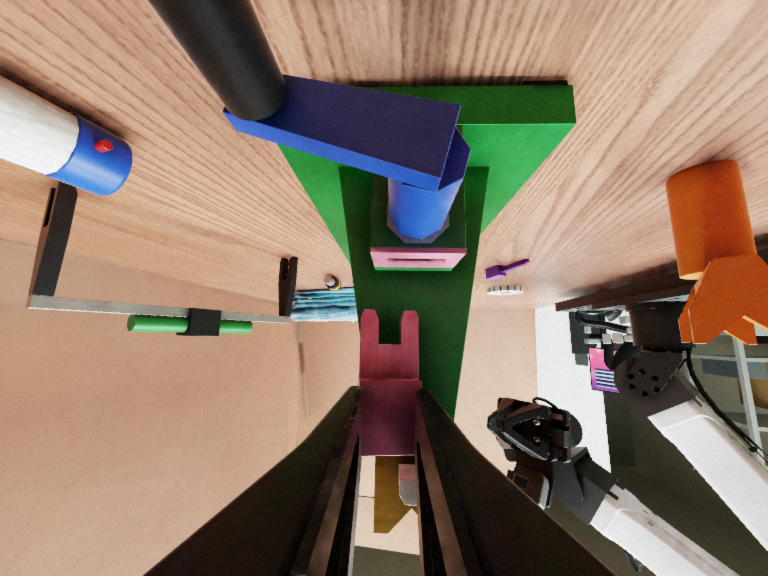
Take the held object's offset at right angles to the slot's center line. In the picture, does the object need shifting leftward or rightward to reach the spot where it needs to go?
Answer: It needs shifting rightward.
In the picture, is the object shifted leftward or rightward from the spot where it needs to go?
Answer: It's shifted leftward.
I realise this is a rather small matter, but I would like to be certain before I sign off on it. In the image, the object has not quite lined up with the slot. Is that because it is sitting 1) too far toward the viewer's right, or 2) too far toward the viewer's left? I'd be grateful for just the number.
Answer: 2
